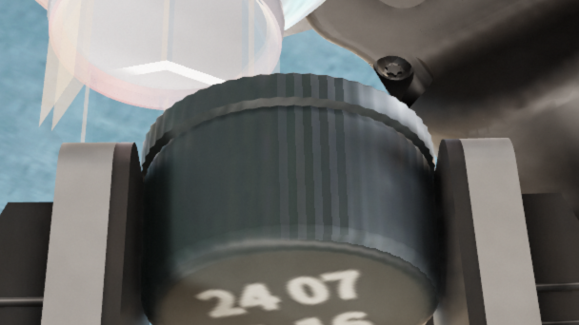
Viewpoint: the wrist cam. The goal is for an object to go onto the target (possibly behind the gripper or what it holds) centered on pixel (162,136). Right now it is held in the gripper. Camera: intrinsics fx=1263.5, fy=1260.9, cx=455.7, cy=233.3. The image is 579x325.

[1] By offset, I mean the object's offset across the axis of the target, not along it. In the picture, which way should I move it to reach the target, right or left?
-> left
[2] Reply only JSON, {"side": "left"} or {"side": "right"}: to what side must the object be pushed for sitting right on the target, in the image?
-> {"side": "left"}
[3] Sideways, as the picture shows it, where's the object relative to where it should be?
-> Too far right
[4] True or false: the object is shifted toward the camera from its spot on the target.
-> True
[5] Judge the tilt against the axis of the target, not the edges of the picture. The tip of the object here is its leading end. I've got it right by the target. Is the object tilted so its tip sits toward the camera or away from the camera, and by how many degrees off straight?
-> Tip toward the camera, 2.8°
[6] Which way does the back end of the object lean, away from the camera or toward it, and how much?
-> Away from the camera, 2.8 degrees.
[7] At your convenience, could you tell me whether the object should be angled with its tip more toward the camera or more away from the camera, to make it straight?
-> Away
